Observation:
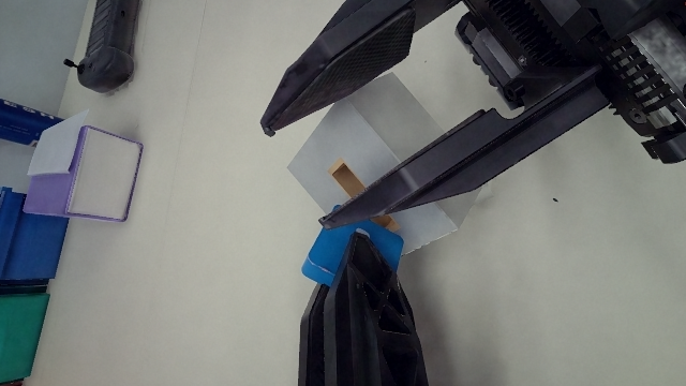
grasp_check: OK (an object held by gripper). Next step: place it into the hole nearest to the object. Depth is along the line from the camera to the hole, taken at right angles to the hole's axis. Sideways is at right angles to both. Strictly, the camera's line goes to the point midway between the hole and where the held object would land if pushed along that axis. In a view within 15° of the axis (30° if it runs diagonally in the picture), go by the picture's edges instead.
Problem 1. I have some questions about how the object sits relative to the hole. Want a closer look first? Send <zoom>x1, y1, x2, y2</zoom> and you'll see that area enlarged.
<zoom>290, 130, 500, 340</zoom>
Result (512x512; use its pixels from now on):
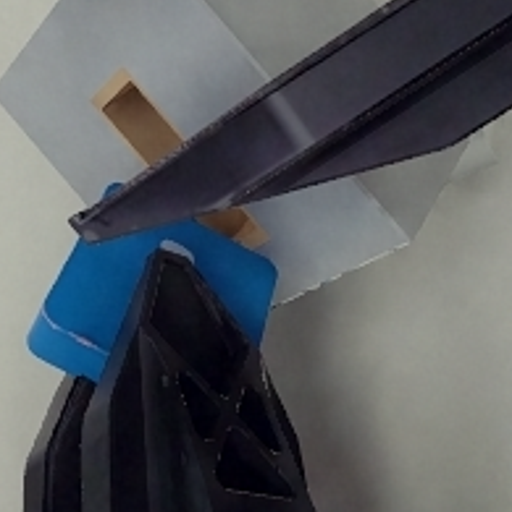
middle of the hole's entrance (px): (177, 167)
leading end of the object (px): (186, 236)
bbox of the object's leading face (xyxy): [97, 177, 279, 293]
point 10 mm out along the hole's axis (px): (145, 195)
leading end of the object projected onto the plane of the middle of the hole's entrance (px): (197, 224)
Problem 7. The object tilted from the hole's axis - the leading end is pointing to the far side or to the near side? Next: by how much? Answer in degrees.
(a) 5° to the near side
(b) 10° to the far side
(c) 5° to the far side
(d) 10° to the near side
c
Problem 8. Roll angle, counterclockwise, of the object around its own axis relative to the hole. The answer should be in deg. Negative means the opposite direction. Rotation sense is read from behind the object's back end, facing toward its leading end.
+16
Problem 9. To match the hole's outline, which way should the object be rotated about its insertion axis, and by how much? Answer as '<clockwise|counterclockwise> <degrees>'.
clockwise 16
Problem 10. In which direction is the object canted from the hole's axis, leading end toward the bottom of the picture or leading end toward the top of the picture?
up
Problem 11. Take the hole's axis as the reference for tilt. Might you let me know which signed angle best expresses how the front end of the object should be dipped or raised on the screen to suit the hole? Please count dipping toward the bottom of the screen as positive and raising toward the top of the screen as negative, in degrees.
+15°
